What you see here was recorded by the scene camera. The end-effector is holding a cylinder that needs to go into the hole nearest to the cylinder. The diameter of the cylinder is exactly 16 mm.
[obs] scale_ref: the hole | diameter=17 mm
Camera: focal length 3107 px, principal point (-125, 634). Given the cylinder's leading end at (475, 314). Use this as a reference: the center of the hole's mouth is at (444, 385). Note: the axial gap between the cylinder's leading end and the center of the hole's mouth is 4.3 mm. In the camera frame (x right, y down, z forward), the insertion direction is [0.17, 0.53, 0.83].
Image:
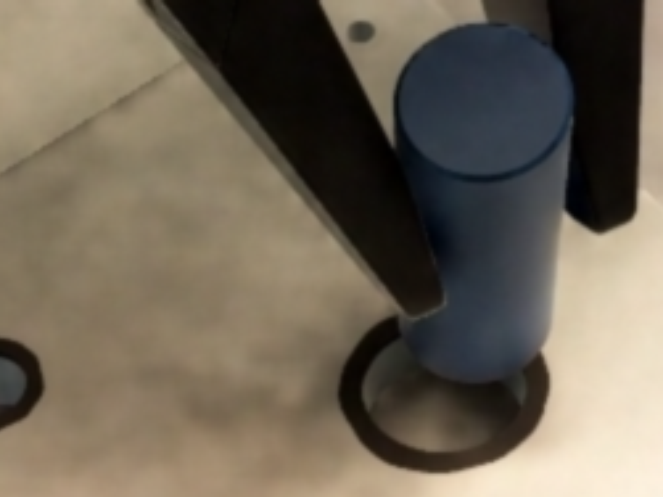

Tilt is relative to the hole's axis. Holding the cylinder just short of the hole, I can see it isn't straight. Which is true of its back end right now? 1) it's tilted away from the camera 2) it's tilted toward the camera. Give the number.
2
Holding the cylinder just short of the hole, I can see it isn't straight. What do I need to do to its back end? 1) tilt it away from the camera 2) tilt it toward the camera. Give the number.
1
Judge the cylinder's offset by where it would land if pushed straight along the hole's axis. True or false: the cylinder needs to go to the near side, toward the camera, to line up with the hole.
True
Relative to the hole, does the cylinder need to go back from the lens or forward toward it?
Forward toward the lens, 6 mm.
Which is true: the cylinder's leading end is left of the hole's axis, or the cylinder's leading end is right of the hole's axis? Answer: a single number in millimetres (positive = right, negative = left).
+3
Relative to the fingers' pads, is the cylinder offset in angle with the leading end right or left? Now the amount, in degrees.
0.1° right
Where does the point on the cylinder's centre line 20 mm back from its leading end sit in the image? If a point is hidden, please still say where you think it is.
(478, 234)
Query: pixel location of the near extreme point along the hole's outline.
(445, 452)
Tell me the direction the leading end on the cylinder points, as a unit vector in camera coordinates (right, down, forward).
[0.17, 0.30, 0.94]
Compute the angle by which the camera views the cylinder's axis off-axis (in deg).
23.1
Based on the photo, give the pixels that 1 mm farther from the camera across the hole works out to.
7.7
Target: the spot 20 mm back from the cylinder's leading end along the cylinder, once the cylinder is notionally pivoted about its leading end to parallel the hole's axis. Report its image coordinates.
(473, 191)
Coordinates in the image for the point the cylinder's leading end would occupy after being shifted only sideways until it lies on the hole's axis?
(443, 361)
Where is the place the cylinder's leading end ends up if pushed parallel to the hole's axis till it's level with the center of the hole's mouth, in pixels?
(475, 339)
